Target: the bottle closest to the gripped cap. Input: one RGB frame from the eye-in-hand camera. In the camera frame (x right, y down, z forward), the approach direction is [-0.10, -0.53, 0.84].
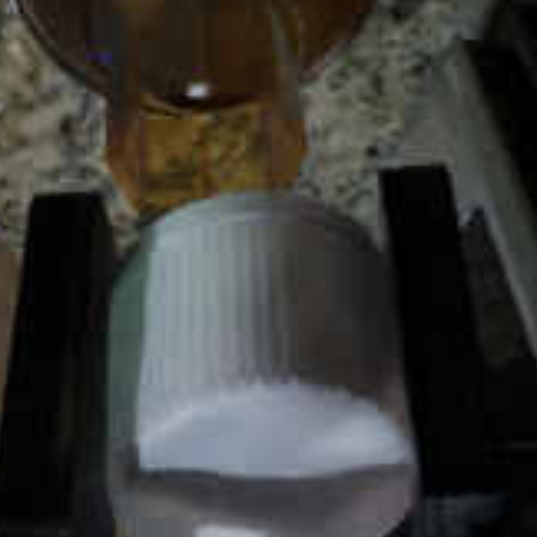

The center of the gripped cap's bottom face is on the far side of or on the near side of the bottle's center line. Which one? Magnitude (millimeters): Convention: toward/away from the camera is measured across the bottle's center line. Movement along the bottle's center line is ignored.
near side, 0.8 mm

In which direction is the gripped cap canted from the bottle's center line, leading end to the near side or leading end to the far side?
near side

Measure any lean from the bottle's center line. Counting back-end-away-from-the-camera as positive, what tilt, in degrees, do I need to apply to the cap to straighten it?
-2.3 degrees

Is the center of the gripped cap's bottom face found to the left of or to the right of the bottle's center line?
right

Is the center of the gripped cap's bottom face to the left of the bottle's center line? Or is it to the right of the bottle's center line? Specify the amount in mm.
right, 3.3 mm

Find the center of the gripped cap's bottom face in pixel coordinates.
(249, 292)

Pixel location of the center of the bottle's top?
(207, 157)

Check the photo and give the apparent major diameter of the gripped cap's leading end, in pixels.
277 px

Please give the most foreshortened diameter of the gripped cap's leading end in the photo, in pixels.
192 px

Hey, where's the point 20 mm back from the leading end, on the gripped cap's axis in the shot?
(266, 451)

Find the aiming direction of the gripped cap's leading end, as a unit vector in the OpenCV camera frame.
[-0.10, -0.57, 0.82]

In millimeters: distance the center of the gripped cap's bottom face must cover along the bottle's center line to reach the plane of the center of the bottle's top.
24.6 mm

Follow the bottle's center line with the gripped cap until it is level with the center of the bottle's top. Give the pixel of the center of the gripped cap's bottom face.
(233, 149)
